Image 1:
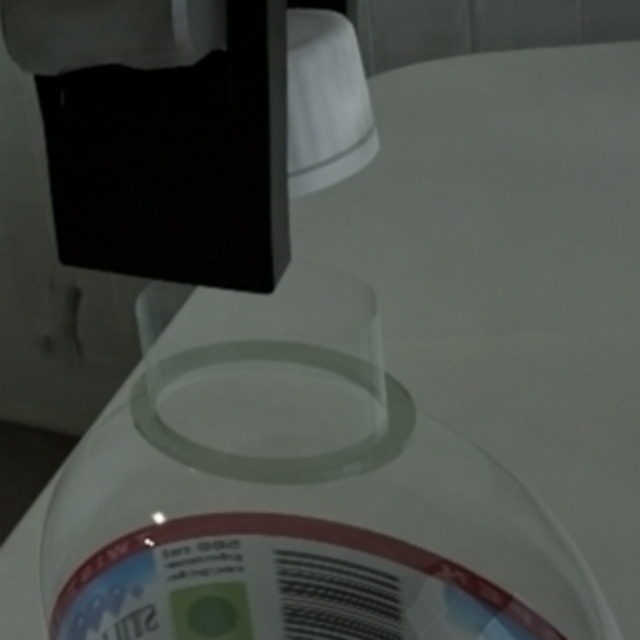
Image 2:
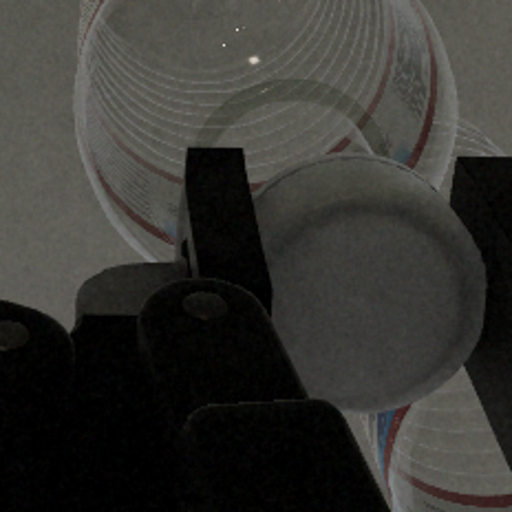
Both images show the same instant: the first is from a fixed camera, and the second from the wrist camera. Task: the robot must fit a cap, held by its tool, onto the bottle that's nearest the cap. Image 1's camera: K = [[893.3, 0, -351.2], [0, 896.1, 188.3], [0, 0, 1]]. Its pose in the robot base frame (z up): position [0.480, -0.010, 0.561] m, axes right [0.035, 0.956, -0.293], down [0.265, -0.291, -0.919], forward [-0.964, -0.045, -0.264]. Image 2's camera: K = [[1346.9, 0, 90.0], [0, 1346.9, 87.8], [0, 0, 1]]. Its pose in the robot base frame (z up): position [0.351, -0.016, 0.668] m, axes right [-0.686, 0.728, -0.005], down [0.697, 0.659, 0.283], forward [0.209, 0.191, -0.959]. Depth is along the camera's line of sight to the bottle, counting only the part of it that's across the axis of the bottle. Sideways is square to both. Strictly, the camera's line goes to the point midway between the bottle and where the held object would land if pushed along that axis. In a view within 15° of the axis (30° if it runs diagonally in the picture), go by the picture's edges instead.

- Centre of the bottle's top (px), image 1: (261, 398)
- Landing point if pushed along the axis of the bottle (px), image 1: (258, 388)
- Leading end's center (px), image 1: (229, 163)
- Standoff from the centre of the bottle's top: 30.8 mm
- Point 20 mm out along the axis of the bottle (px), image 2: (310, 234)
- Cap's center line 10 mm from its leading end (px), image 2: (358, 291)
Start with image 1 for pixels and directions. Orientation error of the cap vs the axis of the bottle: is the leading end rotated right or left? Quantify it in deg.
Right, 5 deg
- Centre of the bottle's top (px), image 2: (289, 180)
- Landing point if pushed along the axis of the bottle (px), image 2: (306, 175)
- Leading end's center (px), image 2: (343, 262)
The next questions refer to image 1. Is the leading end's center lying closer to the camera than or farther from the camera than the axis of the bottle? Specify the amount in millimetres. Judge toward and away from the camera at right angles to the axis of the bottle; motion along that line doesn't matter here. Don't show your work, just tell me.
Farther, 2.4 mm
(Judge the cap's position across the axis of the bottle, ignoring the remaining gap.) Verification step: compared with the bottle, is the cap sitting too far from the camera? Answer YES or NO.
YES
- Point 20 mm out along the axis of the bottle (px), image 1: (242, 254)
